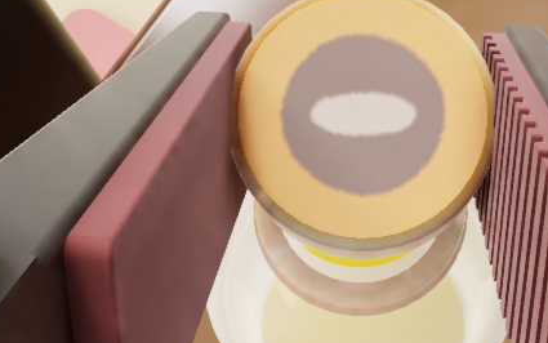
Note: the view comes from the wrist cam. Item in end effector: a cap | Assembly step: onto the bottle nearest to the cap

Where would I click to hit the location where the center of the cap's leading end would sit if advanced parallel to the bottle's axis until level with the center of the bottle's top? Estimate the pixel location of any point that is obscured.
(363, 189)
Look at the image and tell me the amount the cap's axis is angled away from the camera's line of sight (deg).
11.2
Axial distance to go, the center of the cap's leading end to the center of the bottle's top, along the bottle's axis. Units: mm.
24.4 mm
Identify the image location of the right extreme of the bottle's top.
(466, 200)
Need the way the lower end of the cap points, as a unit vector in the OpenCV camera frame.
[-0.04, 0.09, 1.00]
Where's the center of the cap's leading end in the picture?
(363, 136)
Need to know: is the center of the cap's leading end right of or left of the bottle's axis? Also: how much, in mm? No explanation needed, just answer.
0.5 mm right
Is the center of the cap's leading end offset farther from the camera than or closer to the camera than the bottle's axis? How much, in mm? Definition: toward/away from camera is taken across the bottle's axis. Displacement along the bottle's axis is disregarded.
1.9 mm farther
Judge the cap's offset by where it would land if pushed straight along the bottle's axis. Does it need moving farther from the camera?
No.
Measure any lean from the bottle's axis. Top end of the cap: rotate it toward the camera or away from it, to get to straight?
Away
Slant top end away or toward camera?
away
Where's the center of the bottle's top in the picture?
(361, 200)
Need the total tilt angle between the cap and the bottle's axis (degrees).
8.6
